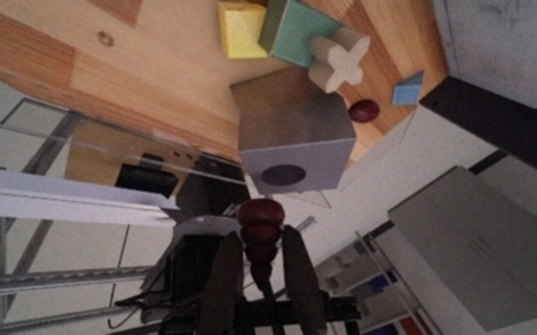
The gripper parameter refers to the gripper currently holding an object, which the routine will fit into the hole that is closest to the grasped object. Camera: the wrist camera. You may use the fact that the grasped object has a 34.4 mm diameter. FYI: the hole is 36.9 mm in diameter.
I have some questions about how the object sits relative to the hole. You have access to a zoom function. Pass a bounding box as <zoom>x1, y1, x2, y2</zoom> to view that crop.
<zoom>120, 110, 340, 330</zoom>
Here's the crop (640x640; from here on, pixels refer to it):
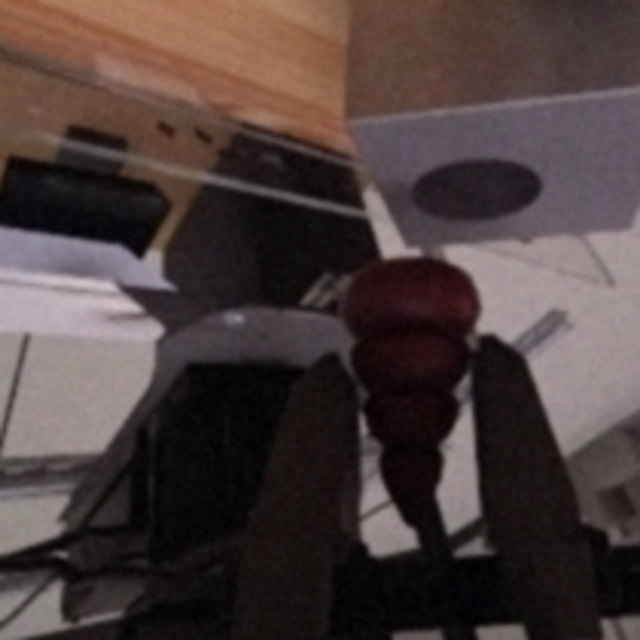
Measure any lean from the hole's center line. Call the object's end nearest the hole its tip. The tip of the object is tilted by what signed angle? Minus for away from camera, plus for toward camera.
-8°
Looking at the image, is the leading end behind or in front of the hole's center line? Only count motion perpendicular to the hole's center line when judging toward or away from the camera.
in front
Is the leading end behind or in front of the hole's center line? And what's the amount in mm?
in front, 3.1 mm
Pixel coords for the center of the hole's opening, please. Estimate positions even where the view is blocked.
[476, 193]
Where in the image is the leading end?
[410, 281]
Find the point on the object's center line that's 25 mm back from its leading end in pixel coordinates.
[411, 382]
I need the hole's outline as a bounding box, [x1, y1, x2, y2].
[410, 159, 542, 221]
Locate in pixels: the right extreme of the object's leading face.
[470, 278]
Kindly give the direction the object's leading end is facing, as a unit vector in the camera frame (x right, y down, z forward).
[-0.03, -0.78, 0.62]
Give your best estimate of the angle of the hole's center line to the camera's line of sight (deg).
63 degrees
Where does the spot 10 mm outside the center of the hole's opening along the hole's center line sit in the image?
[478, 226]
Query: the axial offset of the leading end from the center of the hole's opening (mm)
25.6 mm
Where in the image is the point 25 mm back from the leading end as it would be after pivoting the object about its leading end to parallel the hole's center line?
[411, 386]
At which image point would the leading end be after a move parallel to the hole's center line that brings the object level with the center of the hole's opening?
[409, 191]
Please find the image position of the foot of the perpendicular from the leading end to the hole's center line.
[483, 281]
